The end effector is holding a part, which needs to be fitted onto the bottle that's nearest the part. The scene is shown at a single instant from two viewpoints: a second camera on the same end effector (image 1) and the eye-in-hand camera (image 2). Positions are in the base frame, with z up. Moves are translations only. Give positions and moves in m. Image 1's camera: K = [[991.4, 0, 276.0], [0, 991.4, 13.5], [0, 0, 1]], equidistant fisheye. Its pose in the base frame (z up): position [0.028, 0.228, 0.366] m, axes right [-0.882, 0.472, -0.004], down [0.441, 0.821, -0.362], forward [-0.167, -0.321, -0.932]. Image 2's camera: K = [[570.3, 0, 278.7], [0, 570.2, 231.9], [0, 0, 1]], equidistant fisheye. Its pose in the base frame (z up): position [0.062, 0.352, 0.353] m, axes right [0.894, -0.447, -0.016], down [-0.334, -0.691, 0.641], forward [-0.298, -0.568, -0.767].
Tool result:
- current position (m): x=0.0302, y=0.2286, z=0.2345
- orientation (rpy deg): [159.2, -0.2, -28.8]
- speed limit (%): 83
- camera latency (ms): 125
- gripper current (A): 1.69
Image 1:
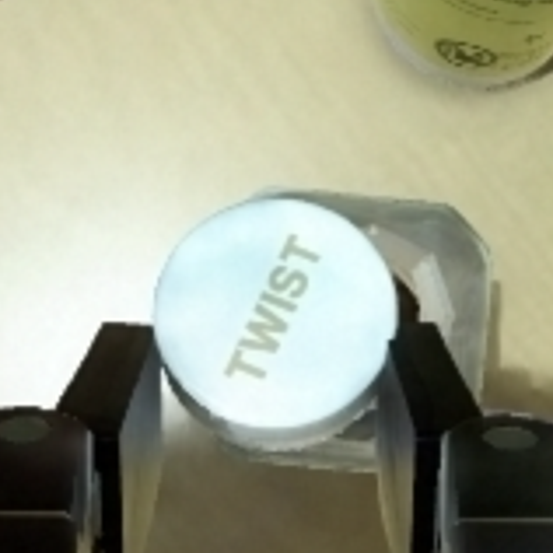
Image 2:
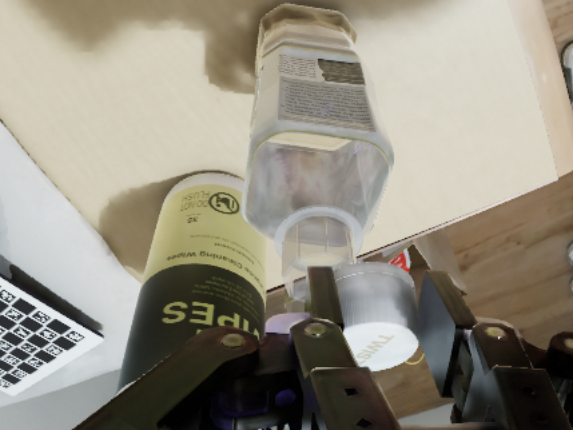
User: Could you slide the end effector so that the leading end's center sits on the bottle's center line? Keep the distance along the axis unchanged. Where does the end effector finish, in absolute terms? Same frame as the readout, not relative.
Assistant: x=0.0158, y=0.2306, z=0.2345
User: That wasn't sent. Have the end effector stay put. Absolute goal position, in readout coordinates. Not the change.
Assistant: x=0.0302, y=0.2286, z=0.2345
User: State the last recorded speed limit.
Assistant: 83%
